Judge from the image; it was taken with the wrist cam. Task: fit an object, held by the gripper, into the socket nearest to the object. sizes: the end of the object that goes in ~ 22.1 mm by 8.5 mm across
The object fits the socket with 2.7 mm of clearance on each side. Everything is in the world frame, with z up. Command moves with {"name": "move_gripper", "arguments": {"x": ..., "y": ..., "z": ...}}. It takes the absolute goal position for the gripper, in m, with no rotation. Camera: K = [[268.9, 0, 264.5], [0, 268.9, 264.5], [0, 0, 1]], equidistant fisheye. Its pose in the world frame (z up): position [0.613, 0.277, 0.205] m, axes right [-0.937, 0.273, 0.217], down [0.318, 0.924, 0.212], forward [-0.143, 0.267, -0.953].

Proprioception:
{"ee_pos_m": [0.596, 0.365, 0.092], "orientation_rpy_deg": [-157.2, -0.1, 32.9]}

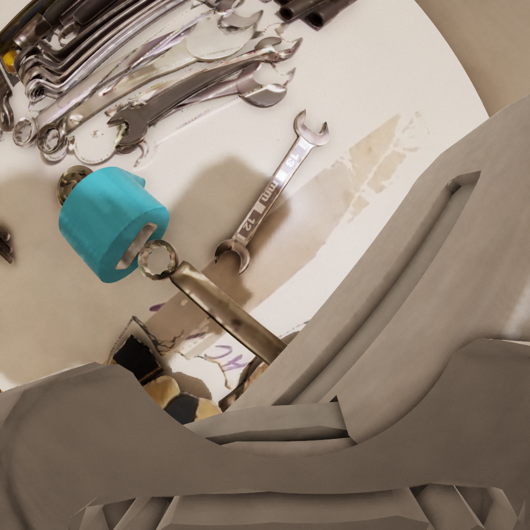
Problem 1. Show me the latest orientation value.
[-157.2, -0.1, 32.9]
